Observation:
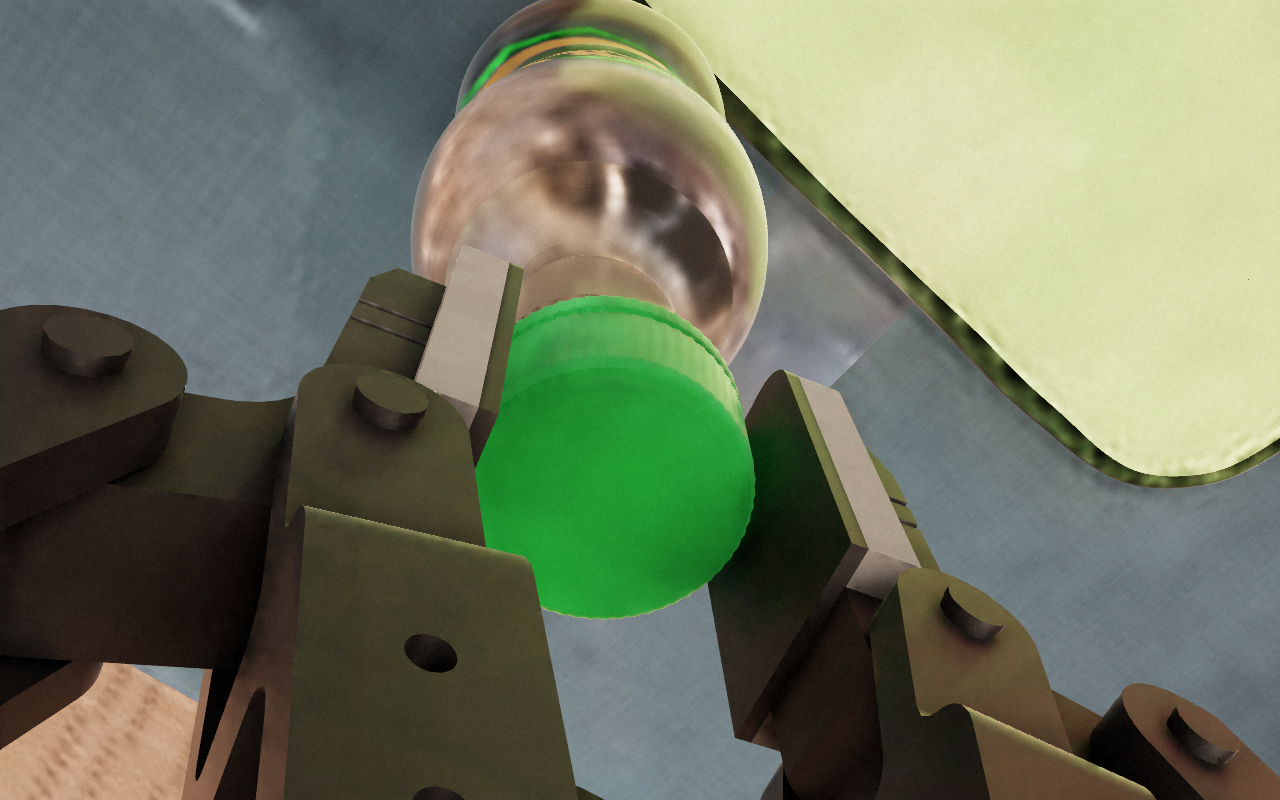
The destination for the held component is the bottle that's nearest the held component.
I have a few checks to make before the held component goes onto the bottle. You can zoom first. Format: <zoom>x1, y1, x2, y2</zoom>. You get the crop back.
<zoom>370, 60, 960, 650</zoom>
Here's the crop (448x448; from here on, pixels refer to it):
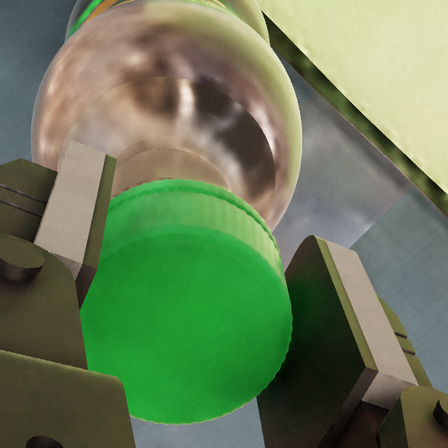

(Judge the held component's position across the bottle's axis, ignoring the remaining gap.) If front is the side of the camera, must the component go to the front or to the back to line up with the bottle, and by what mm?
To the back, 7 mm.

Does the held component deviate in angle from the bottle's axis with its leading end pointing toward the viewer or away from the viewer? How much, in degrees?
Away, 1 degree

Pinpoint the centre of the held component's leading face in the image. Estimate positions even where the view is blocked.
[177, 274]

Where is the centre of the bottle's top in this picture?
[165, 246]

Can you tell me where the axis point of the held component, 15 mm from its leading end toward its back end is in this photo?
[179, 325]

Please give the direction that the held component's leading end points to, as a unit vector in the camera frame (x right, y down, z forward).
[-0.05, -0.43, 0.90]

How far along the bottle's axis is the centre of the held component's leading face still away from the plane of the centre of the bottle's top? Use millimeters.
23 mm

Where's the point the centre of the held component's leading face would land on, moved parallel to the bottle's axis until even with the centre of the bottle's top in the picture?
[176, 211]

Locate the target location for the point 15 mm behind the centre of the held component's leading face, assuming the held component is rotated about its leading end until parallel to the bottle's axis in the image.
[177, 327]

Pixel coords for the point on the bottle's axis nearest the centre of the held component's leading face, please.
[165, 314]

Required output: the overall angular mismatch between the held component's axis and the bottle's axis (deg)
1 degree
